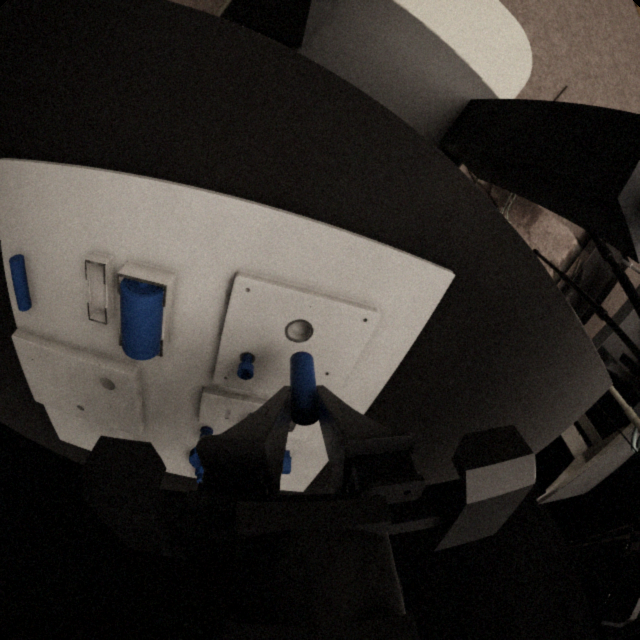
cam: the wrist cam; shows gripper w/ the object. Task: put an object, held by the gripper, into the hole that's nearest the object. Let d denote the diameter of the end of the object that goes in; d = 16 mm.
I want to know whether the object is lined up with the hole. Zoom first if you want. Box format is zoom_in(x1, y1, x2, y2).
zoom_in(220, 300, 350, 430)
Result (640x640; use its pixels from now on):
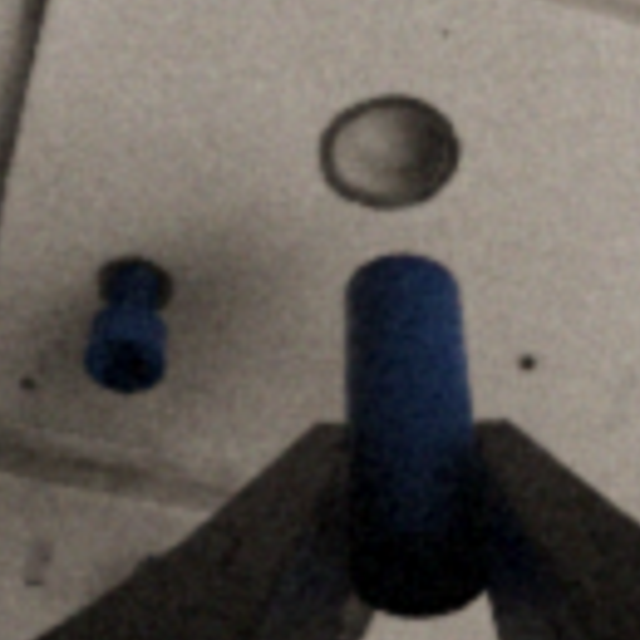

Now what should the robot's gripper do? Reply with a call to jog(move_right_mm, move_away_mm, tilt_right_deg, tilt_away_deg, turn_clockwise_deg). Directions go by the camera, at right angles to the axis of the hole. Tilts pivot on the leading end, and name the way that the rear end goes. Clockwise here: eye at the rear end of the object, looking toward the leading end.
jog(-0.2, 0.3, 1, 2, 0)

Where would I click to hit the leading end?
[402, 295]

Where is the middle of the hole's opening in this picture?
[389, 153]

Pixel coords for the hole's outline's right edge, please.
[444, 149]

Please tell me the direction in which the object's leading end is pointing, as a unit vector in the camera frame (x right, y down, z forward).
[-0.08, -0.55, 0.83]

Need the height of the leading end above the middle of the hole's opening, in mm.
32.5

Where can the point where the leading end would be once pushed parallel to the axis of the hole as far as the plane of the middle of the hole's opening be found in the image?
[390, 152]

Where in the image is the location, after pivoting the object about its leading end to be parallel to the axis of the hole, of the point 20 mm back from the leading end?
[411, 402]

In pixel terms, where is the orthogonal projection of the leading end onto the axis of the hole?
[400, 297]
